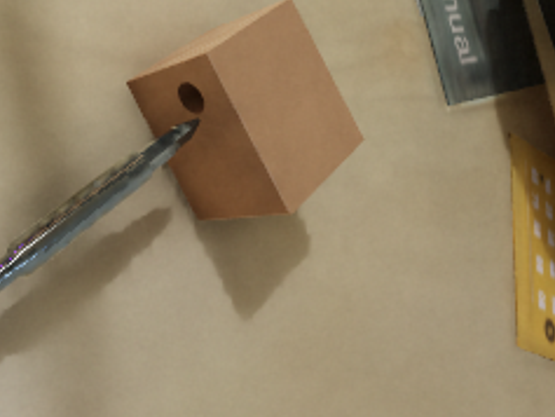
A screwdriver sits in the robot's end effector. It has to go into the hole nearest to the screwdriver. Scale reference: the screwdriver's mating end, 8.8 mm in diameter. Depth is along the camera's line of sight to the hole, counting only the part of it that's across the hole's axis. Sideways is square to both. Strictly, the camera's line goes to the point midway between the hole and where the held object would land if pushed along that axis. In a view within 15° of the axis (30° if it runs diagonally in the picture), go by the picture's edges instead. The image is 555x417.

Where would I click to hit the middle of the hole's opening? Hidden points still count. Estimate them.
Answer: [191, 98]
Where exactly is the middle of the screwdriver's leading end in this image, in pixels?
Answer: [198, 120]
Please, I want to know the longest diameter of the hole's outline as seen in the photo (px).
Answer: 35 px
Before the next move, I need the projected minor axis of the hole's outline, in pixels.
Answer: 21 px
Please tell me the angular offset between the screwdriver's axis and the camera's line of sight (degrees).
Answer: 58°
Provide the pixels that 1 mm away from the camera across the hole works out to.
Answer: 2.2
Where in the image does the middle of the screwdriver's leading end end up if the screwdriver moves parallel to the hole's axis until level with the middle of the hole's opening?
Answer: [208, 112]
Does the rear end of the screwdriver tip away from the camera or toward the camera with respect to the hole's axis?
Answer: Away
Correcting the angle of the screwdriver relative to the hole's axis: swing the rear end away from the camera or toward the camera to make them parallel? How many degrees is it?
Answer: Toward, 6°
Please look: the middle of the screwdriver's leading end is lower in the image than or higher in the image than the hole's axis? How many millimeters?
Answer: Lower, 6.1 mm
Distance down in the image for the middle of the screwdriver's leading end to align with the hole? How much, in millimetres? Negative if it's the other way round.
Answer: -6.1
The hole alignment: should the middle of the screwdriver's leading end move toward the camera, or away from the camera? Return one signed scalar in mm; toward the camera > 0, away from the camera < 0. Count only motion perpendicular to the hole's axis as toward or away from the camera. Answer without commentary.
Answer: -2.8
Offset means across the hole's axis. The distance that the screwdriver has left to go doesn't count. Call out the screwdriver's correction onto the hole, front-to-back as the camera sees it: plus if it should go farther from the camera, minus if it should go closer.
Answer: +2.8 mm
